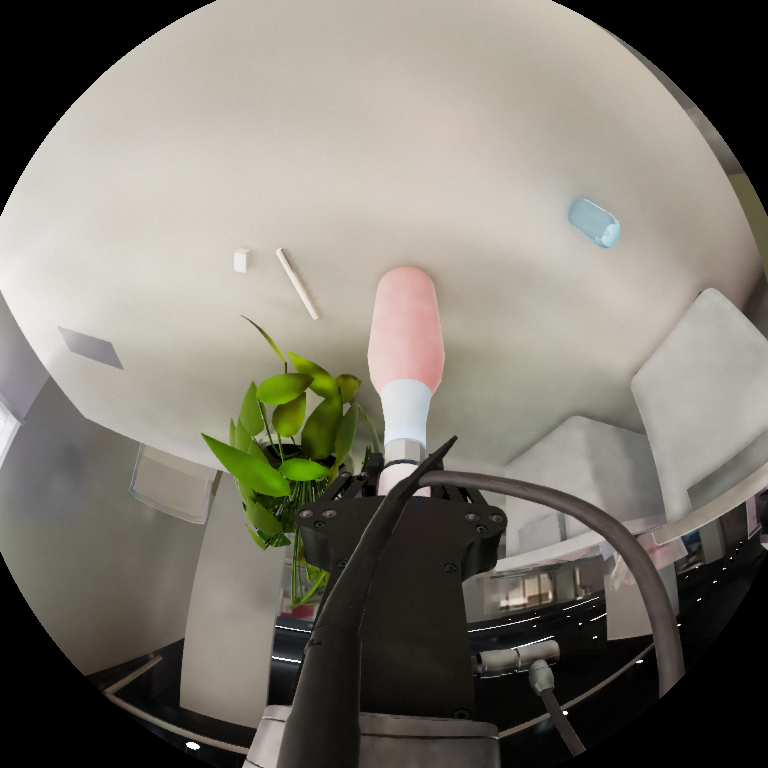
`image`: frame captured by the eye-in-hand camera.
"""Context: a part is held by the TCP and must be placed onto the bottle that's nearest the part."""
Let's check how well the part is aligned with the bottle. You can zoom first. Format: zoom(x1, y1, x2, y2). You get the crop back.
zoom(360, 430, 460, 530)
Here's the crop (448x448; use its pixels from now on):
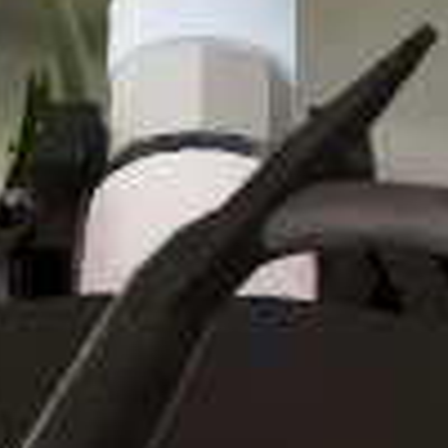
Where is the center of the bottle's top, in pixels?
[200, 168]
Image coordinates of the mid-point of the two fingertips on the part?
[203, 173]
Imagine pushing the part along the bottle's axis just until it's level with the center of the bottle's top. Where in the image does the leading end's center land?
[202, 174]
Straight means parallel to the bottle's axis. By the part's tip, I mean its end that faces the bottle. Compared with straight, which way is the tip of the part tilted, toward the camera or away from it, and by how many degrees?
Away from the camera, 15°
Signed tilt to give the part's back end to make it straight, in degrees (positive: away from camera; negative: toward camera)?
+15°
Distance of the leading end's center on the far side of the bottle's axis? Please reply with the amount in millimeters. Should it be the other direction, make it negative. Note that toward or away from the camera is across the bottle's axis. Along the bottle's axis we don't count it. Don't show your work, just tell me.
+2.0
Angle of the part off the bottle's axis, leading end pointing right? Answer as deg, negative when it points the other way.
+1
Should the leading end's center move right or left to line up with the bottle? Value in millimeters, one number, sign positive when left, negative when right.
+0.3
